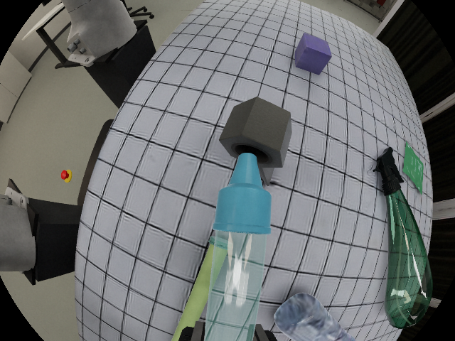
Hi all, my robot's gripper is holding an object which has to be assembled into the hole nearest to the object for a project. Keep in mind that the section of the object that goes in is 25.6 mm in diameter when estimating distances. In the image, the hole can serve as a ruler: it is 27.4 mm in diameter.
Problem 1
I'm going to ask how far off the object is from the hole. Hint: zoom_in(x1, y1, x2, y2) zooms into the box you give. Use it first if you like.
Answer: zoom_in(120, 60, 330, 270)
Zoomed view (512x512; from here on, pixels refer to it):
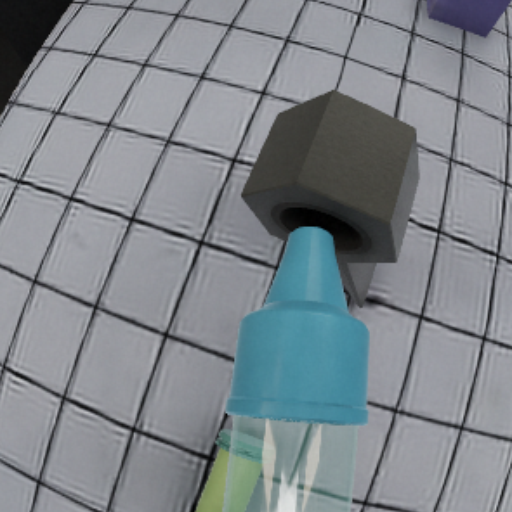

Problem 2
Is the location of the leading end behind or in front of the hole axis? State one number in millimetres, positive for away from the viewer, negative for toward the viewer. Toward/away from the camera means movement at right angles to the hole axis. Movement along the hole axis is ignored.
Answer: -18

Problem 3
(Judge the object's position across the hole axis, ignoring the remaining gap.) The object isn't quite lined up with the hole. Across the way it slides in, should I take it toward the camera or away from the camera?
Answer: away

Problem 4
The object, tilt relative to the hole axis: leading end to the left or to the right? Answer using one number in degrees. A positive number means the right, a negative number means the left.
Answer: -15

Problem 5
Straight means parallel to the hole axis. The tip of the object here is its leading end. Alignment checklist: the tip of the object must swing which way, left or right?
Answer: right

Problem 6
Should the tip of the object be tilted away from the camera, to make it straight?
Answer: No

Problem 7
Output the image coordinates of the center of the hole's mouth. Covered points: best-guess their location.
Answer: [320, 230]

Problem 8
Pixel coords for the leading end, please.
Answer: [311, 234]

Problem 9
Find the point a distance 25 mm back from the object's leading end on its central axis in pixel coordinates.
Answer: [304, 327]

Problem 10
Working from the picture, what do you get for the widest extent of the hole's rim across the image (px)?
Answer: 89

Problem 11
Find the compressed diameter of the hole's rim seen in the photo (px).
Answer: 33

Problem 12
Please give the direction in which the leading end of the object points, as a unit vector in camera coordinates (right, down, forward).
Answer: [0.11, -0.93, 0.36]

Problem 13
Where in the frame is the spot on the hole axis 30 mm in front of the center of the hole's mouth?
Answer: [287, 320]

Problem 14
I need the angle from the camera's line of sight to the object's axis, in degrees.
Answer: 64

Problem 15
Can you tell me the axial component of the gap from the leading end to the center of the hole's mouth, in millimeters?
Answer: 9

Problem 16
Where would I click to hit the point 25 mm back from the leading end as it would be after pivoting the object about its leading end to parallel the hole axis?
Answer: [277, 323]

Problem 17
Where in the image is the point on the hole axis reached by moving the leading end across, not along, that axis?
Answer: [311, 256]

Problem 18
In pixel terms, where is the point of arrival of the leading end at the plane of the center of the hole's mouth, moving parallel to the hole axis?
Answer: [321, 205]
